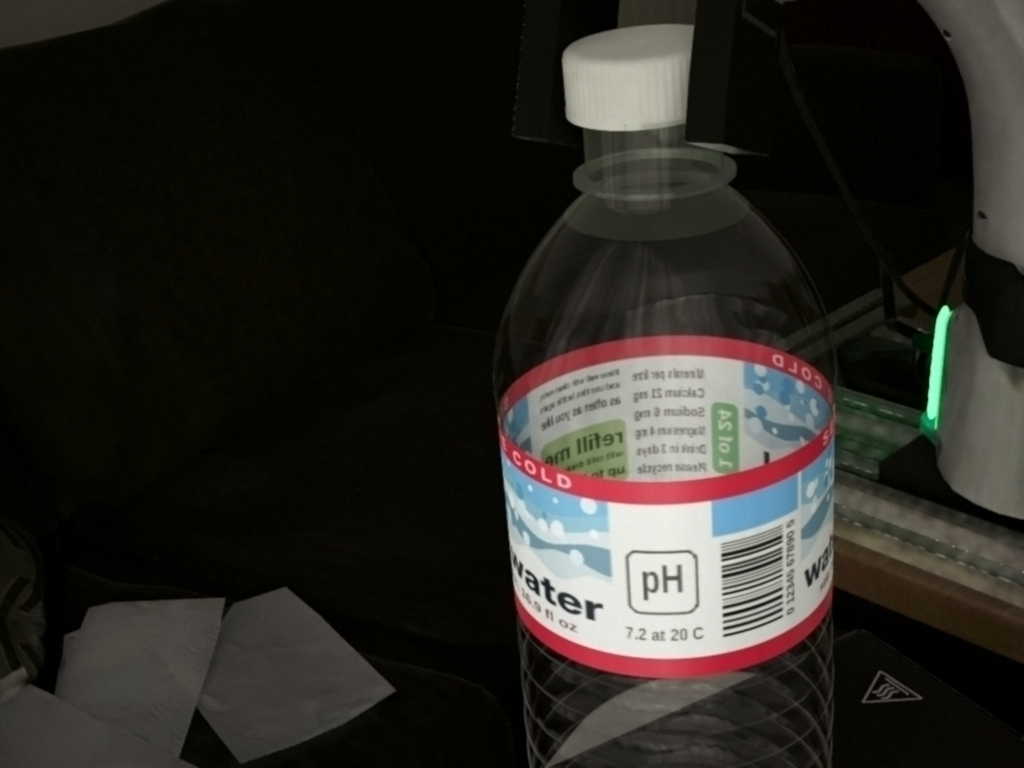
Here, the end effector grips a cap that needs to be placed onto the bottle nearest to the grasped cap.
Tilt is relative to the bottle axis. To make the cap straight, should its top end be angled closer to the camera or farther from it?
It should be angled farther from the camera.

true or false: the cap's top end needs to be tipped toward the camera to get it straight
false

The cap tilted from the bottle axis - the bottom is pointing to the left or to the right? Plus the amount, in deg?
Right, 1 deg

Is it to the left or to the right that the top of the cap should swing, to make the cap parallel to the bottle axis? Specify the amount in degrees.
Right, 1 deg

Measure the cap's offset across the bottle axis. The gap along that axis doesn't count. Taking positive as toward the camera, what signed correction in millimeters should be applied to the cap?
+2.4 mm

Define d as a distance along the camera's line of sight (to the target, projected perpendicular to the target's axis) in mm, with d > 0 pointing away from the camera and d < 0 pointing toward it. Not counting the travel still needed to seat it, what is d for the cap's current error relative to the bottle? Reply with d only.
2.4
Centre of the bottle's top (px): [654, 168]
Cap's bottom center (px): [645, 106]
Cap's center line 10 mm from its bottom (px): [641, 49]
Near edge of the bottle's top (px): [655, 192]
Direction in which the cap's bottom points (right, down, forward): [0.12, 0.89, 0.44]
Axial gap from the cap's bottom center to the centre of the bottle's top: 10.3 mm
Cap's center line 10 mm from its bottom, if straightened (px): [642, 48]
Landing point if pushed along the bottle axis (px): [648, 164]
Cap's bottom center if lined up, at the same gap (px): [651, 109]
